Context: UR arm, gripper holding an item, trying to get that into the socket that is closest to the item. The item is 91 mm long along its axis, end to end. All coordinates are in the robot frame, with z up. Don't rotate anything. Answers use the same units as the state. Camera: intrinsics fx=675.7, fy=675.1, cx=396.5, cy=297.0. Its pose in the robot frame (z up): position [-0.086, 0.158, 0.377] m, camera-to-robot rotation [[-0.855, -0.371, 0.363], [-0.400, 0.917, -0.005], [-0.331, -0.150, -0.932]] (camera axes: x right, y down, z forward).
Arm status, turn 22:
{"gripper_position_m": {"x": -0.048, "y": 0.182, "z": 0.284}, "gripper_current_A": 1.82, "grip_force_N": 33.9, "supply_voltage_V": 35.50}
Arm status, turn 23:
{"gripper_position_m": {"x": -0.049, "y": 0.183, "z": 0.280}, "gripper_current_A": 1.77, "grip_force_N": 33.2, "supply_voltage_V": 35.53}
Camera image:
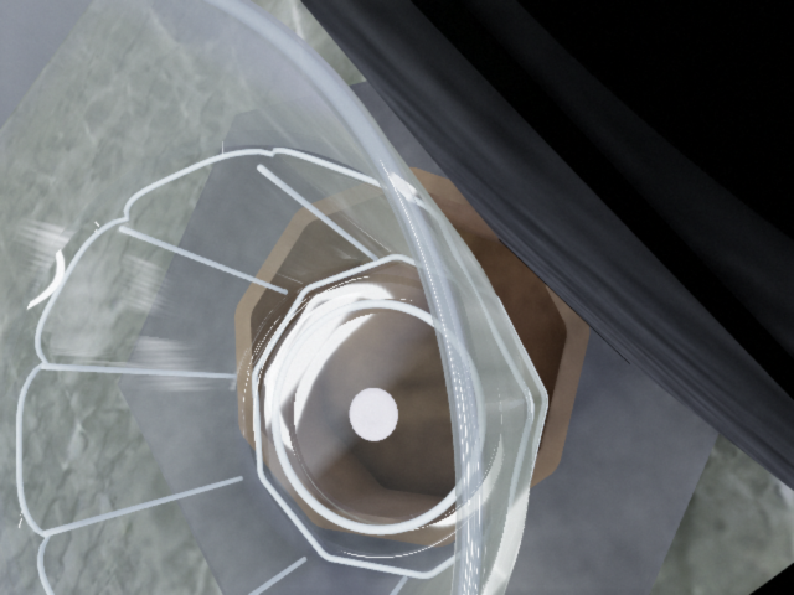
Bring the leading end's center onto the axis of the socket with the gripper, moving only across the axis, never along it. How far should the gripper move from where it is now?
{"x": 0.007, "y": -0.011, "z": 0.000}
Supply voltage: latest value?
35.53 V
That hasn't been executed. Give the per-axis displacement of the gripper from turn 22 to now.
{"x": -0.001, "y": 0.001, "z": -0.004}
